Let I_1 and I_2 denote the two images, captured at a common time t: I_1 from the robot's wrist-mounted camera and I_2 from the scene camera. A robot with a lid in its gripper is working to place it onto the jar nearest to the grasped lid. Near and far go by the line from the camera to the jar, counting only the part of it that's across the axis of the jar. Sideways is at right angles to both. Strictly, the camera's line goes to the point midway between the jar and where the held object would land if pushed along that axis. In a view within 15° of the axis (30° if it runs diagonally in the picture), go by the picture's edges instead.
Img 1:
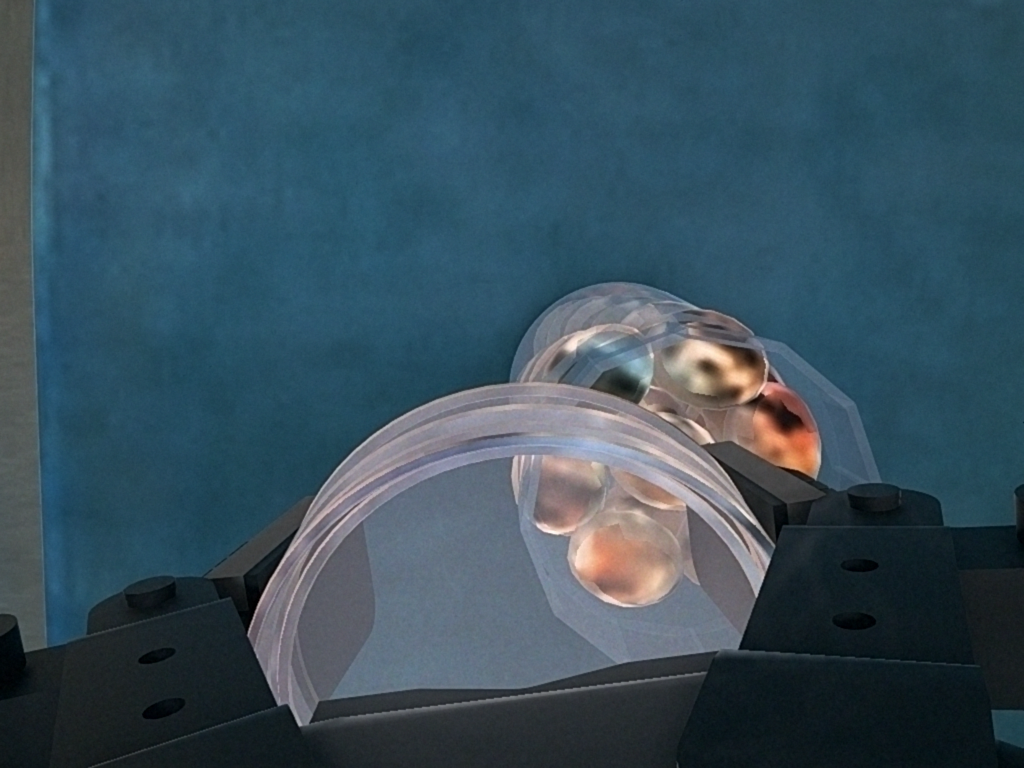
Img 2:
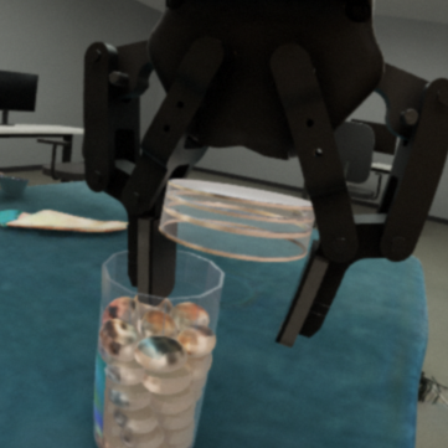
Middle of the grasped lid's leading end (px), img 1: [528, 615]
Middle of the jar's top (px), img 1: [702, 509]
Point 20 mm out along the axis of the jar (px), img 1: [746, 560]
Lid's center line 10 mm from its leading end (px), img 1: [533, 663]
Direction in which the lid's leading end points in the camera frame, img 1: [-0.03, -0.24, 0.97]
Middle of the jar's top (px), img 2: [163, 269]
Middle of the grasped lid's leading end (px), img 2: [233, 238]
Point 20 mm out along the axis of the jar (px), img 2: [168, 221]
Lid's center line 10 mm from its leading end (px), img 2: [237, 212]
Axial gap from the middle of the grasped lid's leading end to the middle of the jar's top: 17.9 mm
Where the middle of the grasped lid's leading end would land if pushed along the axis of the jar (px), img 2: [226, 282]
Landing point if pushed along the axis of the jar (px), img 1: [522, 562]

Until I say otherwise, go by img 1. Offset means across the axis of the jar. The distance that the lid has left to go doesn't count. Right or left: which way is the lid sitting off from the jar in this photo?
left

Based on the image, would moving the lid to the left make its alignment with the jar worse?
Yes

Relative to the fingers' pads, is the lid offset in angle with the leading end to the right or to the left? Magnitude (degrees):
1 degree left

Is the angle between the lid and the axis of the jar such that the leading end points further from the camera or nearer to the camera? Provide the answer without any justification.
Nearer

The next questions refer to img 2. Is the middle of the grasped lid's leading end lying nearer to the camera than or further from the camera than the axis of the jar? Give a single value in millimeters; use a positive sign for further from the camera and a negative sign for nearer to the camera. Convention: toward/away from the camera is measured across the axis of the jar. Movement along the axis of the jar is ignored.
-4.4

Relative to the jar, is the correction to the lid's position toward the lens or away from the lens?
Away from the lens
